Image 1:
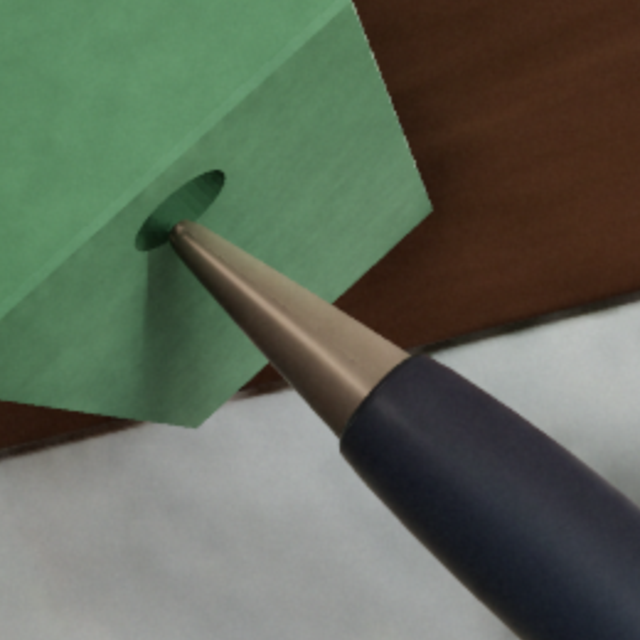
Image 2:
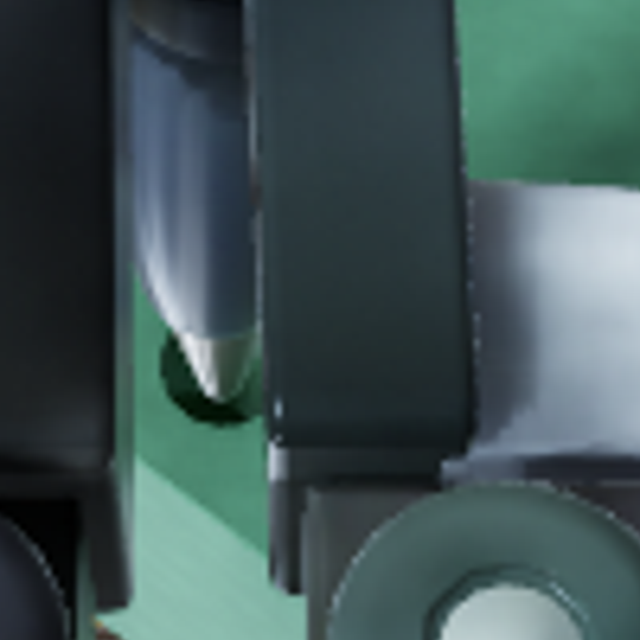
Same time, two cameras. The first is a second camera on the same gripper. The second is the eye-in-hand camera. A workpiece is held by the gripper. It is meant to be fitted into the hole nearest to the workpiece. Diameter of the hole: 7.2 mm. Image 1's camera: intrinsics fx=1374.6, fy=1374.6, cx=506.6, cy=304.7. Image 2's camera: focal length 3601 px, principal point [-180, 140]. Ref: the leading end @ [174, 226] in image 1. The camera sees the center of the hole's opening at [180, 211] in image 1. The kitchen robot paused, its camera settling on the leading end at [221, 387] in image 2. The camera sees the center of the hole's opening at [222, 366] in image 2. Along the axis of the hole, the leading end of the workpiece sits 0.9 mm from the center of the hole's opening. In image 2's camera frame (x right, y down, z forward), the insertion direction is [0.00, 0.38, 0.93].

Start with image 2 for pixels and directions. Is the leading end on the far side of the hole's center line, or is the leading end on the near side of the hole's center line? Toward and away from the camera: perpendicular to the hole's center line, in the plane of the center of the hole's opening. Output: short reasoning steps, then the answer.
Image 2: leading end at [221, 387], hole at [222, 366]
Image 1: leading end at [174, 226], hole at [180, 211]
Let g be the gap along the axis, d the offset away from image 2's camera, and s the offset to the right in image 2
s ≈ 0.3 mm
In image 2 it looks -1.2 mm out along the axis: 0.33 g + 0.94 d = -1.2
In image 1 it looks 0.5 mm out along the axis: 0.95 g + 0.28 d + 0.12 s = 0.5
Solving: g = 1.0 mm, d = -1.6 mm
Answer: Near side
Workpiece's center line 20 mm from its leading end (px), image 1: [417, 439]
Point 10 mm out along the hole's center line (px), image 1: [287, 326]
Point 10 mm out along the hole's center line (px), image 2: [240, 309]
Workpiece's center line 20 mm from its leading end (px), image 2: [221, 253]
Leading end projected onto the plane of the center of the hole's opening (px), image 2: [220, 392]
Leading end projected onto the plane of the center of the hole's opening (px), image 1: [164, 216]
